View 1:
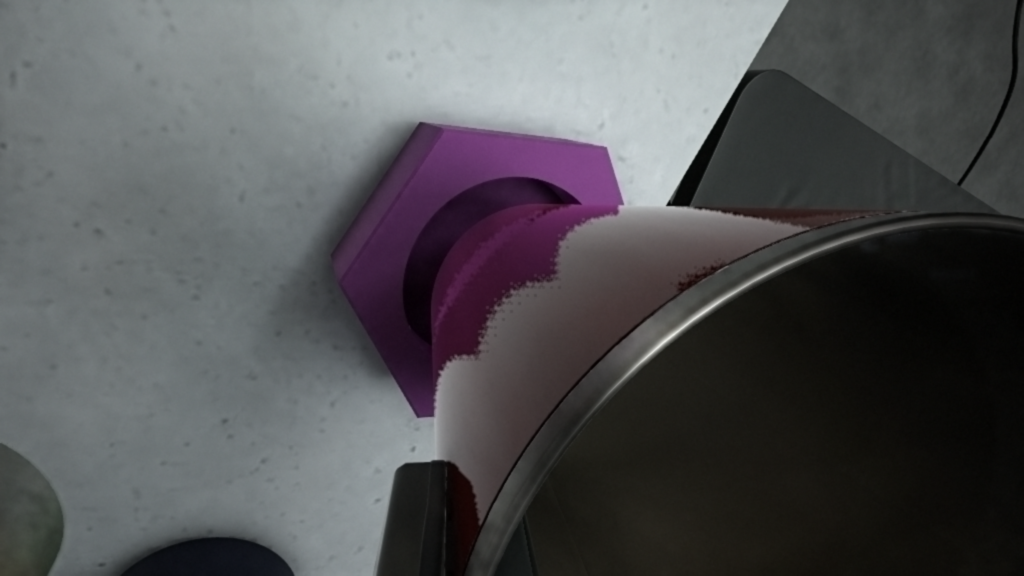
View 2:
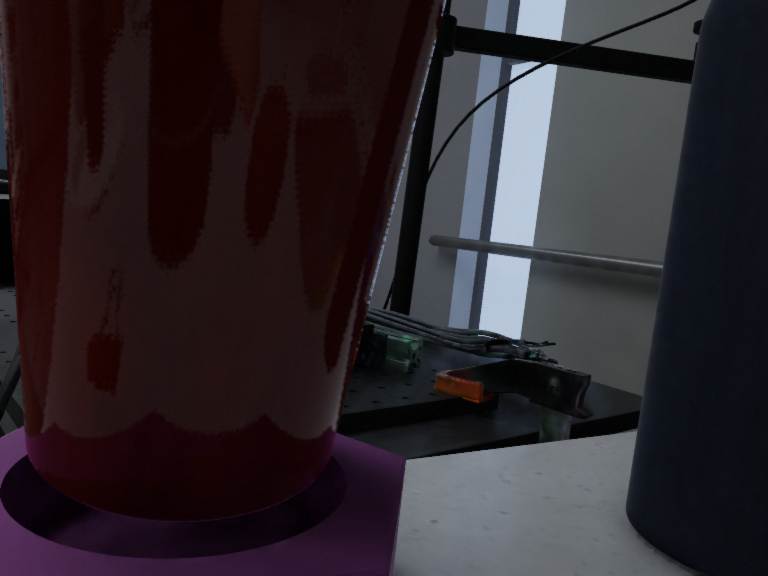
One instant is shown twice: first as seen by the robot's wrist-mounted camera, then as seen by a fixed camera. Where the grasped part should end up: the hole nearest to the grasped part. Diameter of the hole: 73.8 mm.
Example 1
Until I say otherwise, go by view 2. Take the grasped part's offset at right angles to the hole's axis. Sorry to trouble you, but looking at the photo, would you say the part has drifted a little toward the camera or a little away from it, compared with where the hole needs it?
away
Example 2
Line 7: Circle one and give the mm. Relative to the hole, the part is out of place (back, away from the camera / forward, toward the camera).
Back, away from the camera, 8.2 mm
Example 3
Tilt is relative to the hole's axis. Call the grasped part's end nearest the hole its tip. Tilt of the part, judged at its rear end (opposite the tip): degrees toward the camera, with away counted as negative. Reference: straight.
11°
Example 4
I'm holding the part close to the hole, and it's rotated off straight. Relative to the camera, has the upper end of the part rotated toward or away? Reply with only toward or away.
toward
